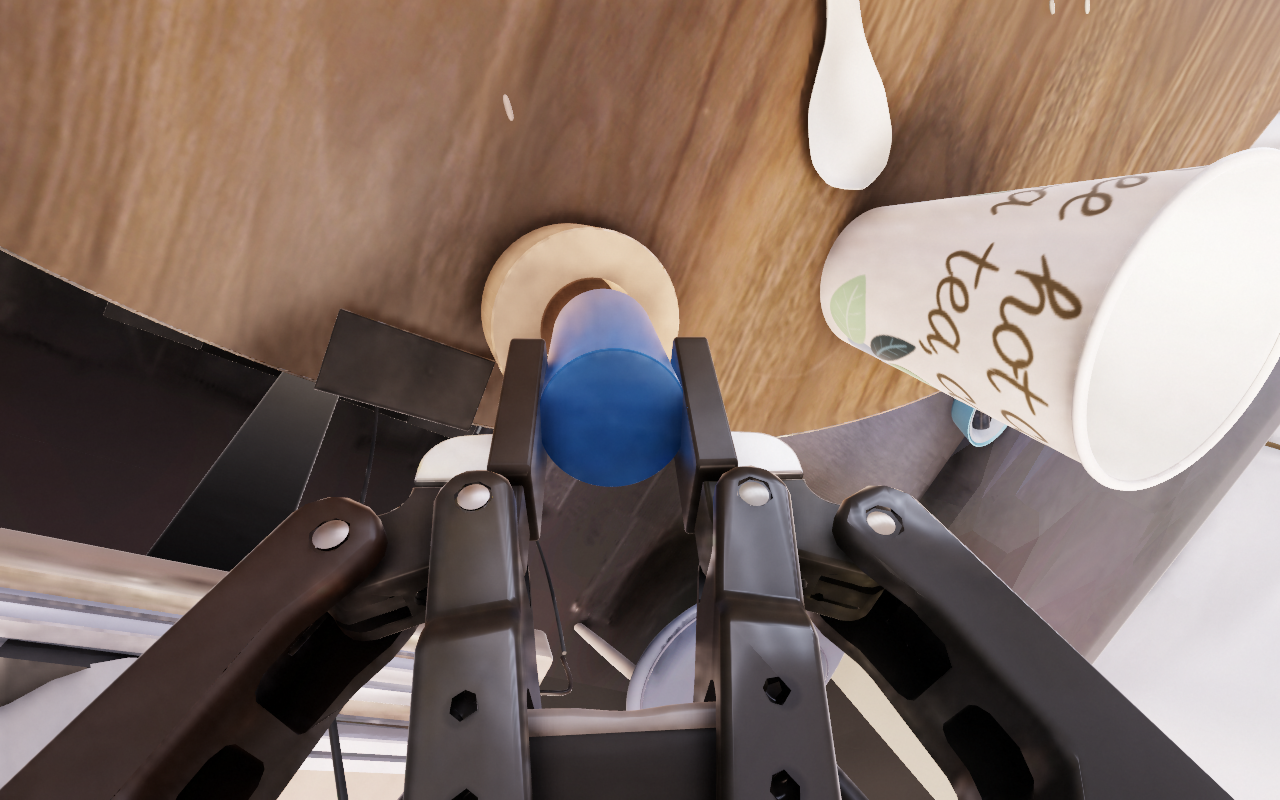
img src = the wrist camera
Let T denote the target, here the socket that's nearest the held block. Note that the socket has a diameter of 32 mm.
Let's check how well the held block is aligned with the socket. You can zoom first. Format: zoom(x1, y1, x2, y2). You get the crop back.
zoom(430, 180, 760, 510)
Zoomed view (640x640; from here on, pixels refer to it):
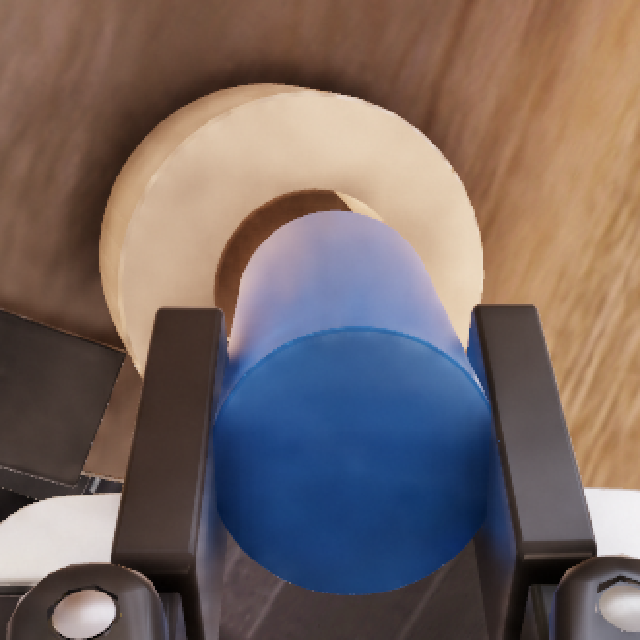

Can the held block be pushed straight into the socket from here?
Not yet. Tilt the held block's back end 16° right, pivoting on its leading end. Then push it straight in.

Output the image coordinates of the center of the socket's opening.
[312, 289]

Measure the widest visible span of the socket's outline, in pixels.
199 px

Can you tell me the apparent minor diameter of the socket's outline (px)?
187 px

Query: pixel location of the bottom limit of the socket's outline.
[315, 384]

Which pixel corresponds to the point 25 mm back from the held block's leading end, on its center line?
[343, 360]

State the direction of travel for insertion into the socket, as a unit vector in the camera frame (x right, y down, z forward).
[-0.36, -0.33, 0.87]

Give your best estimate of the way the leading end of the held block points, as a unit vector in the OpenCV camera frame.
[-0.10, -0.37, 0.92]

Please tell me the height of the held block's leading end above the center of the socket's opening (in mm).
12.4 mm

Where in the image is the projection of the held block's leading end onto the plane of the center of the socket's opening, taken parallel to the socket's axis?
[313, 290]

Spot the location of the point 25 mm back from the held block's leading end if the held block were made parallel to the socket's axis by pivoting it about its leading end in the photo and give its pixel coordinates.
[393, 351]
